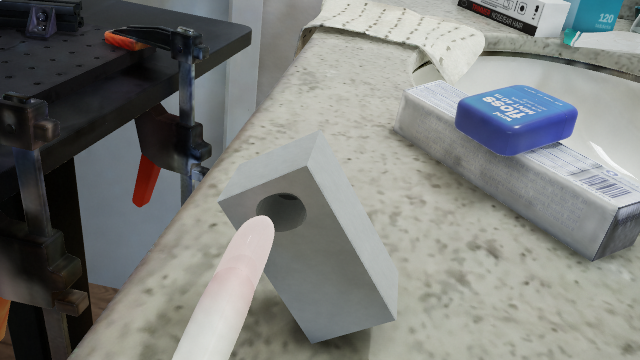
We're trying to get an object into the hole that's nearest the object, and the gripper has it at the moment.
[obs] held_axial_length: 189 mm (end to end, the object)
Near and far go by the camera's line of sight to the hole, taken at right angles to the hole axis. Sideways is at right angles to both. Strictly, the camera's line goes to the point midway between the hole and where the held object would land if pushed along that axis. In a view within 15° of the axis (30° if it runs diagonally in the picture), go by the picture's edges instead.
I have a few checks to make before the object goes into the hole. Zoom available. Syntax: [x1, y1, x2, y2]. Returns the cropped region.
[170, 180, 330, 340]
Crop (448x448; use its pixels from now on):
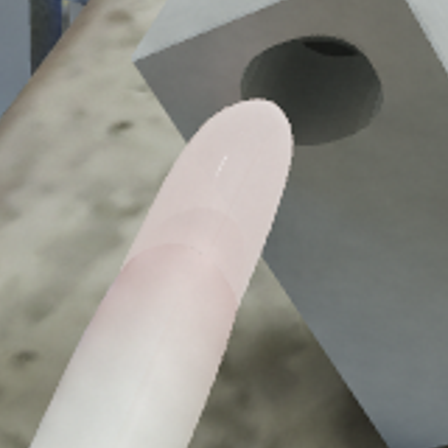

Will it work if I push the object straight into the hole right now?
Not yet. Shift the object 4.2 mm to the right and 5.8 mm toward the viewer. Then push it straight in.

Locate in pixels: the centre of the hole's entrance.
(311, 91)

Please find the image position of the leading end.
(255, 118)

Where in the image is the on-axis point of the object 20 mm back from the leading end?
(201, 237)

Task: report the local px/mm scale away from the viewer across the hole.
8.1

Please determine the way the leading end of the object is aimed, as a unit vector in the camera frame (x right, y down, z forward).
[0.16, -0.49, 0.86]

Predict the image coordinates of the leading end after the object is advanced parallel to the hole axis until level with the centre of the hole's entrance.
(255, 118)
